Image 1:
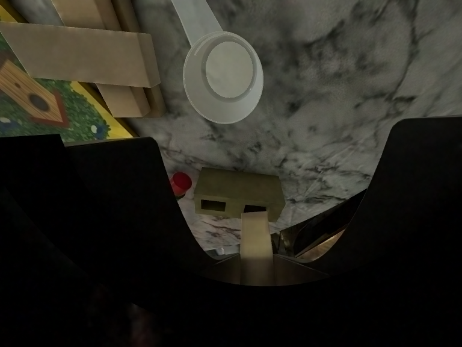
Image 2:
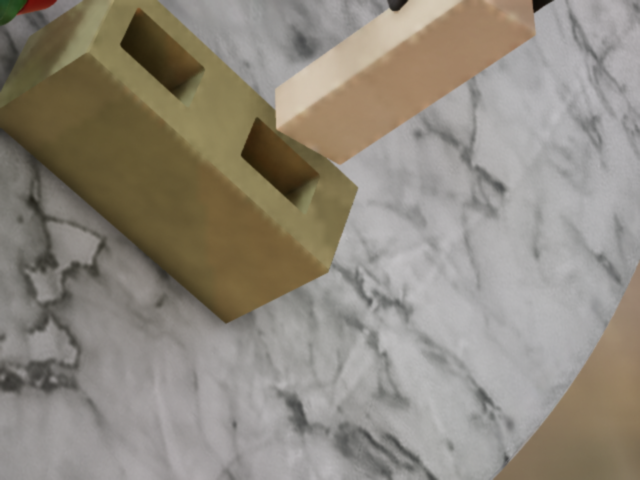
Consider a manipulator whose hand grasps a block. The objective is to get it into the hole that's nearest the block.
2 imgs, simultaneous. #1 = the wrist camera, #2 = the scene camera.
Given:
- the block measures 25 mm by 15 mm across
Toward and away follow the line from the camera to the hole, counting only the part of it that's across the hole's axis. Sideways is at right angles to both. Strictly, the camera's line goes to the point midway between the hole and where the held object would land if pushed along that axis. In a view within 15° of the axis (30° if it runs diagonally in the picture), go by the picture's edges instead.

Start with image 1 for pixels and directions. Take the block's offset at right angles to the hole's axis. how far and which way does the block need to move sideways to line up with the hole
2 mm right

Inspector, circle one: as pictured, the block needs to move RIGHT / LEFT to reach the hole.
Right
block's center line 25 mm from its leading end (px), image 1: (256, 239)
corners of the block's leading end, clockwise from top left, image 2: (273, 88), (338, 125), (340, 166), (274, 130)
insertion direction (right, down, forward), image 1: [0.07, -0.65, 0.76]

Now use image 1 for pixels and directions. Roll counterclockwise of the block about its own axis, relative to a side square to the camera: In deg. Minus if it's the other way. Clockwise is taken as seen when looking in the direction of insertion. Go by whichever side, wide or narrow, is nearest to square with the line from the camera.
4
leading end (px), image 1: (254, 216)

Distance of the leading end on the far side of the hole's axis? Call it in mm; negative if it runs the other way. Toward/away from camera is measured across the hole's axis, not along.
-6

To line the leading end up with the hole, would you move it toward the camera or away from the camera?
away
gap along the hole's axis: 12 mm
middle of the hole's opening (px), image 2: (281, 165)

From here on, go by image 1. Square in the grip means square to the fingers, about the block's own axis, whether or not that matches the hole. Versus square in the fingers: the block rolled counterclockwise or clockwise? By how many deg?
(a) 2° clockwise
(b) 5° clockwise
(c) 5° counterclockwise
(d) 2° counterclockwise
c
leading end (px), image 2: (307, 127)
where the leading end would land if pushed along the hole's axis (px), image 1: (254, 207)
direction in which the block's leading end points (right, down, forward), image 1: [0.08, -0.56, 0.82]
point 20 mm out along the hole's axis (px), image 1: (257, 227)
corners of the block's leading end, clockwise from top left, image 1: (241, 212), (267, 210), (268, 220), (243, 222)
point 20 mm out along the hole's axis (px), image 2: (329, 138)
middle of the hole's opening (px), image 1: (256, 210)

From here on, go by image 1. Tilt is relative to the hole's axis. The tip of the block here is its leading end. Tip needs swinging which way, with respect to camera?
Toward the camera.

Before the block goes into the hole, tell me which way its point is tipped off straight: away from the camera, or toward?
Away
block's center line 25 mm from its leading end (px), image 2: (369, 84)
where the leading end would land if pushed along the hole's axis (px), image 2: (278, 144)

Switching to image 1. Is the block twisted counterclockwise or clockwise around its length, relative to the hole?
counterclockwise

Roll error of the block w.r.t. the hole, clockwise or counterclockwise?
counterclockwise
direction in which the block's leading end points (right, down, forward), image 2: [-0.69, 0.44, 0.57]

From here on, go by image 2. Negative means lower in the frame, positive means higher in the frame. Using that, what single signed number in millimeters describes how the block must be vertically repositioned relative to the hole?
-6 mm

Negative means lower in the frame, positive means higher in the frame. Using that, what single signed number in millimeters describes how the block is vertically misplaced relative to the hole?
+6 mm

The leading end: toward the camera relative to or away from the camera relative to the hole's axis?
away
